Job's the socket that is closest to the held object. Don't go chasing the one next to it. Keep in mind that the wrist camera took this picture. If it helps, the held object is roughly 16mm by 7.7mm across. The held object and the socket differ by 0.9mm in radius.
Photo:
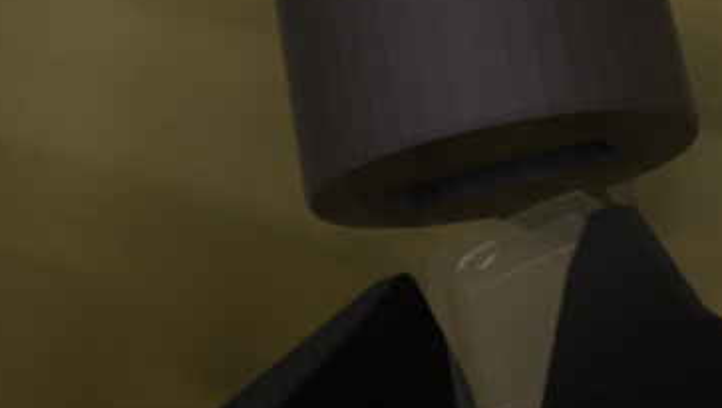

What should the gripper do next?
Tilt the held object's back end 16° to the far side, pivoting on its leading end. Roll it 15° clockwise, as seen from its back end. Shift the held object 3.7 mm to the near side. Then slide it straight in.
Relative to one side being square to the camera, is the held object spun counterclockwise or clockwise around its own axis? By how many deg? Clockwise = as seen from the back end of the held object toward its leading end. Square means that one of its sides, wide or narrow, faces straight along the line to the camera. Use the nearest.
counterclockwise, 27°
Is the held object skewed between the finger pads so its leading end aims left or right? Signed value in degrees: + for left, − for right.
1
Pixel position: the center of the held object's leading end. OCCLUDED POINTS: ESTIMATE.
(516, 232)
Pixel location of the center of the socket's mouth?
(505, 175)
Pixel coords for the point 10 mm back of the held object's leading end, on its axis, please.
(542, 345)
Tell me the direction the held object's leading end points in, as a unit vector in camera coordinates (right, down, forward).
[-0.19, -0.81, 0.55]
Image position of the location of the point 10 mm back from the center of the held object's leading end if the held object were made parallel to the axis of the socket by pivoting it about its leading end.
(541, 354)
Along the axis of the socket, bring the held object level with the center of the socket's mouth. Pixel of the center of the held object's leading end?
(507, 185)
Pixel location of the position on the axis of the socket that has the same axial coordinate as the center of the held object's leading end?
(515, 223)
